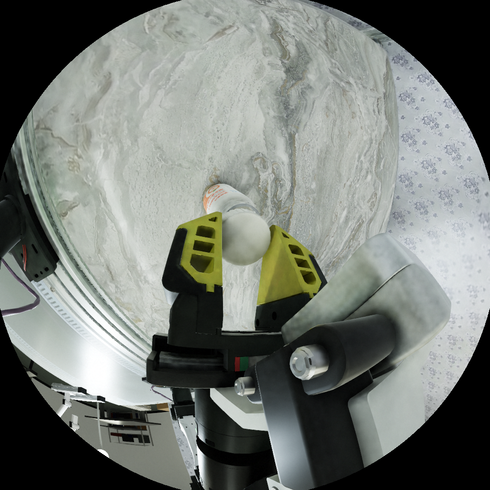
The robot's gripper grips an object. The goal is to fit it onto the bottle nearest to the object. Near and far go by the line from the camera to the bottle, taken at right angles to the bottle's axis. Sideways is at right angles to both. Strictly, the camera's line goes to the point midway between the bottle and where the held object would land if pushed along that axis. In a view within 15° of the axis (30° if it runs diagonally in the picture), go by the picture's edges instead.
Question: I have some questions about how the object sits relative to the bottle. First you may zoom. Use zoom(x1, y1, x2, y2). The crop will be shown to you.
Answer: zoom(180, 180, 280, 280)
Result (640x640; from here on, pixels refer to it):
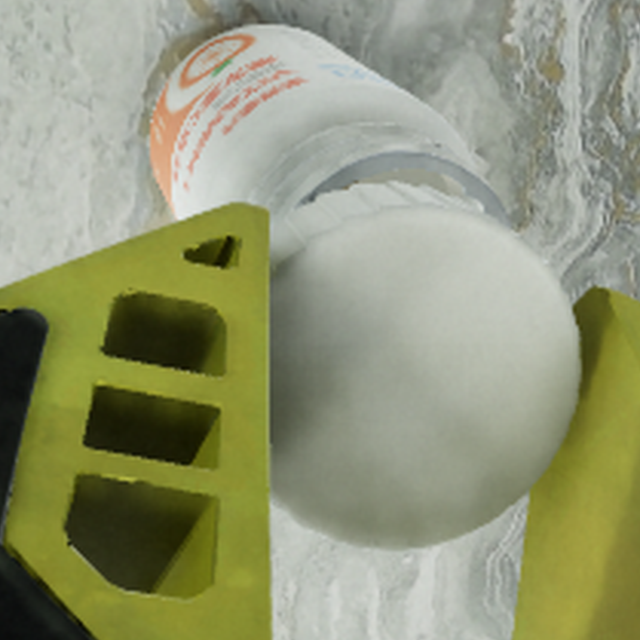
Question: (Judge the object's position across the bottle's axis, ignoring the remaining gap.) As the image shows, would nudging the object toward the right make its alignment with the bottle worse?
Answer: No
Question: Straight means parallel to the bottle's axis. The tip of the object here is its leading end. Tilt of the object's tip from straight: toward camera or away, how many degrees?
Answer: Away, 11°
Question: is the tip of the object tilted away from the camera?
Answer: yes
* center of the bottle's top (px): (395, 282)
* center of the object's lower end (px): (381, 349)
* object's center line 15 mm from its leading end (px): (413, 387)
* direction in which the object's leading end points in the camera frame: [-0.27, -0.34, 0.90]
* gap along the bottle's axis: 11.1 mm
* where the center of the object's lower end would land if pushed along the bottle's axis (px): (353, 313)
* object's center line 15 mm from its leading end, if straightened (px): (425, 406)
